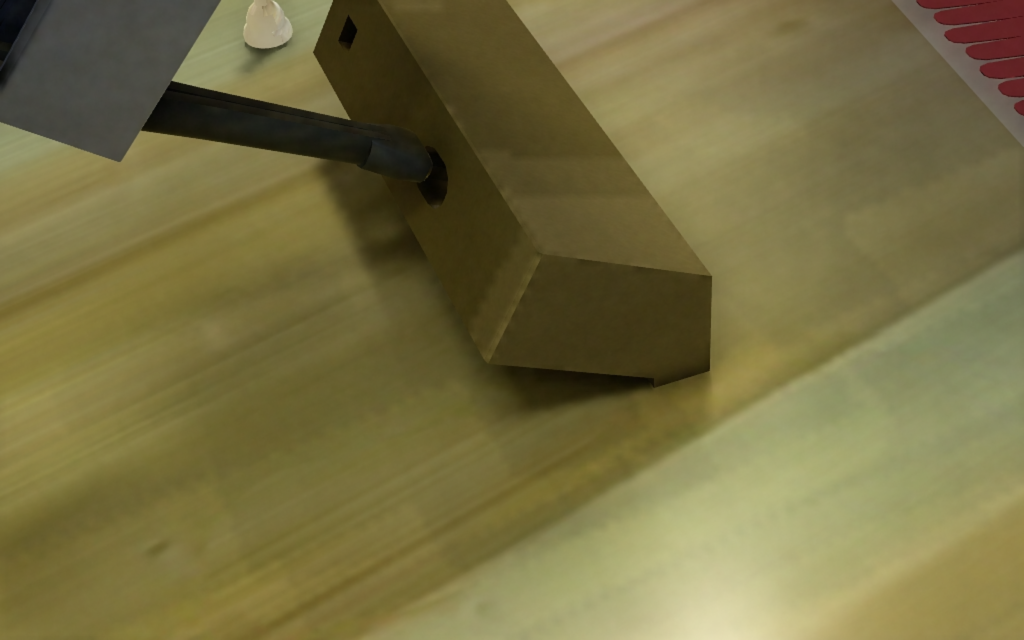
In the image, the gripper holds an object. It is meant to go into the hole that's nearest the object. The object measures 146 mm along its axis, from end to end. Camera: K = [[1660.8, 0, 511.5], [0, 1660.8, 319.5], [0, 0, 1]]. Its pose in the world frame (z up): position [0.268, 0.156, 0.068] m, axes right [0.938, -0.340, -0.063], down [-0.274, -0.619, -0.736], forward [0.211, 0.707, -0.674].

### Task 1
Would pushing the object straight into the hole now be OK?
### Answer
Not yet. Shift the object 3.3 mm down in the image and 0.6 mm away from the camera. Then guide it straight in.
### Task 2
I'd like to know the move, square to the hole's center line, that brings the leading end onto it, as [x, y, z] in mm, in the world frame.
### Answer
[-1.5, -1.1, -2.8]
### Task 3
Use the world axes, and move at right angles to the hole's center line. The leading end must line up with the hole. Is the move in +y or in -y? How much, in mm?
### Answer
-y, 1.1 mm
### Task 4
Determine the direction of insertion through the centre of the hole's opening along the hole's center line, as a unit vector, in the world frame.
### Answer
[0.88, 0.03, -0.47]
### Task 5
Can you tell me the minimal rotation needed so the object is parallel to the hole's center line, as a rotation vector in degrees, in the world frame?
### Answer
[0, -1, 0]
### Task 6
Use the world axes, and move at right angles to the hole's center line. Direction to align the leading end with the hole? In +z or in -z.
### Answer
-z
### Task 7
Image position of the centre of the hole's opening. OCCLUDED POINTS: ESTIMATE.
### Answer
[431, 176]
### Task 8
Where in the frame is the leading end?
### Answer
[422, 157]
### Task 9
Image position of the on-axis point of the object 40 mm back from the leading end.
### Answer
[223, 121]
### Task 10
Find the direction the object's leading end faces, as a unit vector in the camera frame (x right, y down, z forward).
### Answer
[0.84, 0.10, 0.54]
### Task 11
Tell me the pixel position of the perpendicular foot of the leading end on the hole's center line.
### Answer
[417, 174]
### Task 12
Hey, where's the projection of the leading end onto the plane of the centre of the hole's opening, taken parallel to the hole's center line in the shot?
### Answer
[435, 159]
